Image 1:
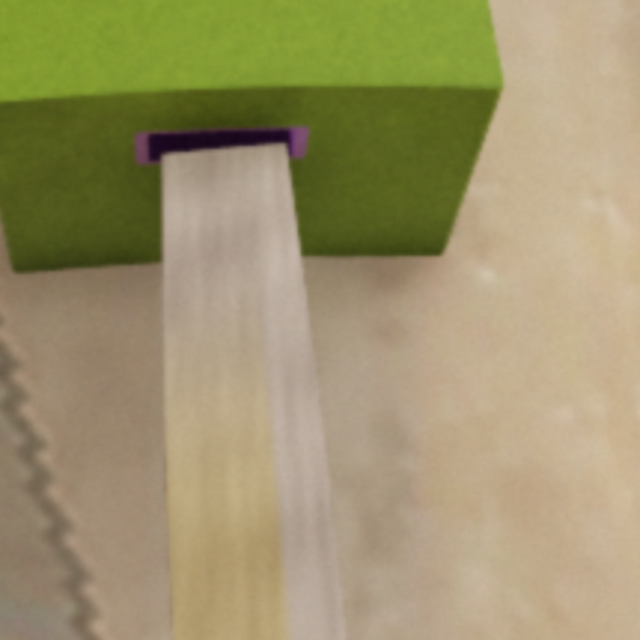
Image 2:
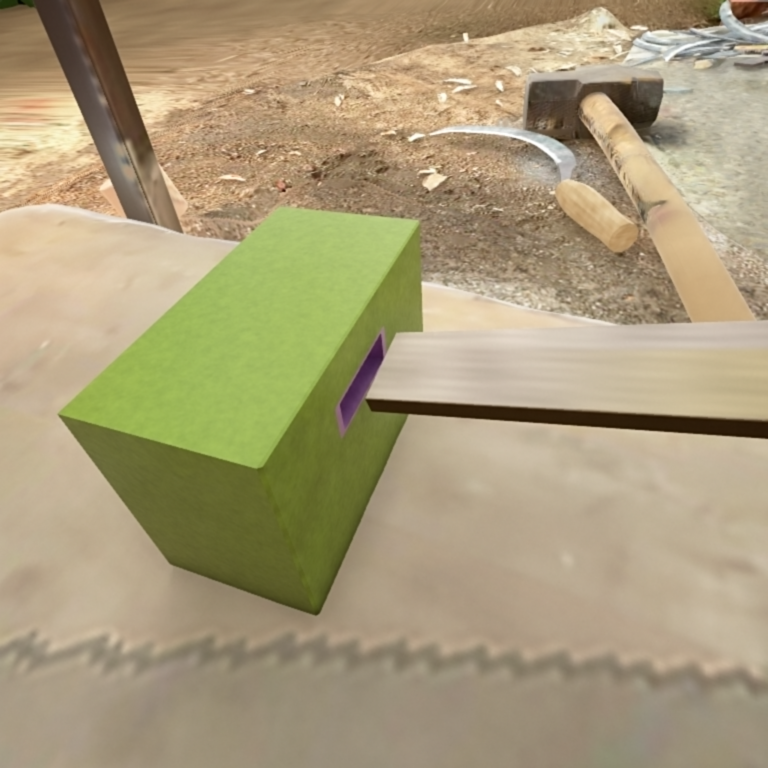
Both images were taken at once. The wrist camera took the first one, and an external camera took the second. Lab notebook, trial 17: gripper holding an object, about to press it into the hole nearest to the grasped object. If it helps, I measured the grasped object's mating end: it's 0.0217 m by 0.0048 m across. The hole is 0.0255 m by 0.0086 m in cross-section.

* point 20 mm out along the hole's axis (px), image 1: (227, 239)
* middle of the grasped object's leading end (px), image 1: (224, 157)
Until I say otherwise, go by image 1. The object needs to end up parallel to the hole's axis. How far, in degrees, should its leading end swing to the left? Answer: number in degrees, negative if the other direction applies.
0
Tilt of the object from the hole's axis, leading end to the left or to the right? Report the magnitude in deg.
0°
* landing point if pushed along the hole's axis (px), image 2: (362, 366)
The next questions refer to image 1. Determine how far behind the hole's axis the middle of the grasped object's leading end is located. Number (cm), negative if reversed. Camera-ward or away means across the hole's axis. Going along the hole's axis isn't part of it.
-0.40
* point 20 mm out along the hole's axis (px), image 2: (445, 395)
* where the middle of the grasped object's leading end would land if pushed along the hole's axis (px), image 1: (222, 131)
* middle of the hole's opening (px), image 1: (221, 145)
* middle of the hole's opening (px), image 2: (363, 379)
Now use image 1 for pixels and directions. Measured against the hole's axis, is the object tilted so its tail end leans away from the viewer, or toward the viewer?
toward
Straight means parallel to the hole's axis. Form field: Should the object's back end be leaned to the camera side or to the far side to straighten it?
The back end should be leaned 14° to the far side.
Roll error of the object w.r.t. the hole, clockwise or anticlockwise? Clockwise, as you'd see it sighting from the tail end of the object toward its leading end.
anticlockwise
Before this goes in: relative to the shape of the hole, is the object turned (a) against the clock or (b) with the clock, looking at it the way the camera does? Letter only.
a
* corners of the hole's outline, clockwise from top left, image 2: (381, 332), (383, 358), (344, 430), (339, 404)
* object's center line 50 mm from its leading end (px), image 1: (239, 378)
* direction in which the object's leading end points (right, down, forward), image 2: [-0.88, -0.03, 0.47]
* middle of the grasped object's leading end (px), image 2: (384, 370)
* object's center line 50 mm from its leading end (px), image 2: (624, 374)
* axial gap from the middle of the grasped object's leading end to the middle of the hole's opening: 0.55 cm
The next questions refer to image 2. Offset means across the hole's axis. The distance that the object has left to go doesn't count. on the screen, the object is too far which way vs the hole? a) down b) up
b
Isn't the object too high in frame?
Yes
